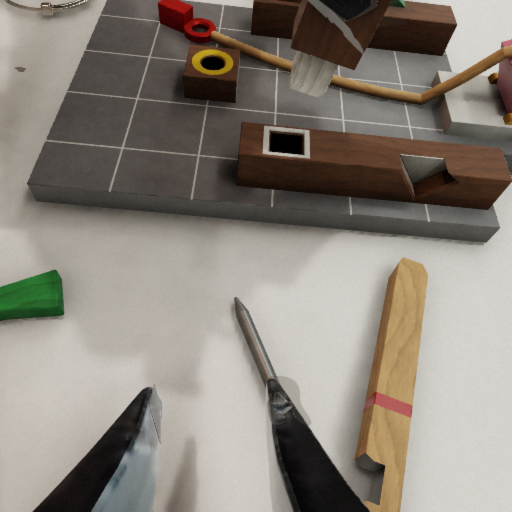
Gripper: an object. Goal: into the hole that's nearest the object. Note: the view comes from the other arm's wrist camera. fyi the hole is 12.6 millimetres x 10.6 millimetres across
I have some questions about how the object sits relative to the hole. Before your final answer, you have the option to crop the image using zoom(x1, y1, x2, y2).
zoom(200, 20, 450, 270)
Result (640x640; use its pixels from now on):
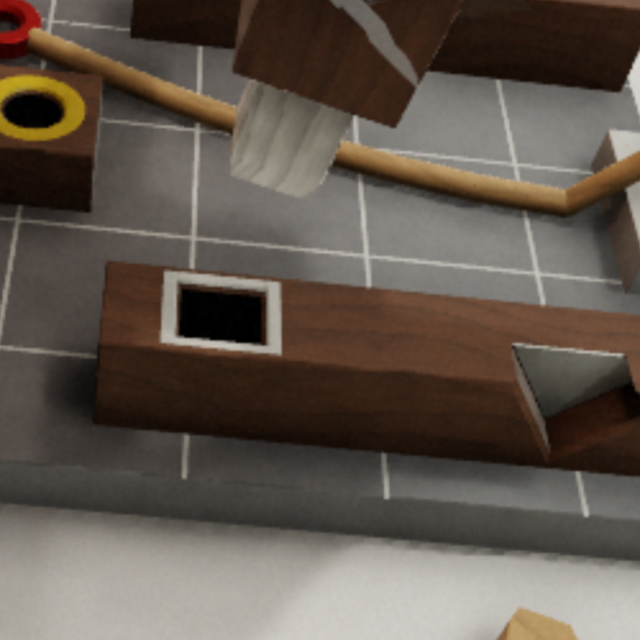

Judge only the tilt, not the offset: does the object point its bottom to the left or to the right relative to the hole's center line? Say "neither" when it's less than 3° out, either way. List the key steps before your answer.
Bottom at (268, 168)
20 mm back along its center line: (331, 26)
If it were straight, that would be at (299, 18)
The difference has a component of 32.4 px to the right
At about 8.77 px/mm, that's 32.4 / 8.77 = 3.7 mm
Its top leans asin(3.7 / 20) = 11° that way, so its bottom points to the left
Answer: left

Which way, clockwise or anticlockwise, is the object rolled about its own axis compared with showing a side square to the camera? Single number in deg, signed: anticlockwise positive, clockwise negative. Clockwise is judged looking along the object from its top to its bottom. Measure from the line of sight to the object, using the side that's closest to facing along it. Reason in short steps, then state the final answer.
Across its bottom, its midline runs from (229, 155) to (306, 181)
Square to the camera, that would run from (231, 151) to (305, 186)
So it's rolled about 11° anticlockwise
Answer: 11

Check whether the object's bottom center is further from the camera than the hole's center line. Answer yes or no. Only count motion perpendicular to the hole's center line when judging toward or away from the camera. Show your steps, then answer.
Bottom at (268, 168), hole at (221, 311)
Gap along the axis ≈ 27.7 mm
Pushed straight in, it lands at (235, 328)
Its miss has a component of 13.4 px nearer to the camera
Scale that way ≈ 4.66 px/mm
Offset = 13.4 / 4.66 = 2.9 mm
Answer: no

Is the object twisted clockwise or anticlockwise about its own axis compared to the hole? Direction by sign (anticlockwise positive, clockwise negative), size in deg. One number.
-5

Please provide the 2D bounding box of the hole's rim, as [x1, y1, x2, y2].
[176, 281, 265, 343]
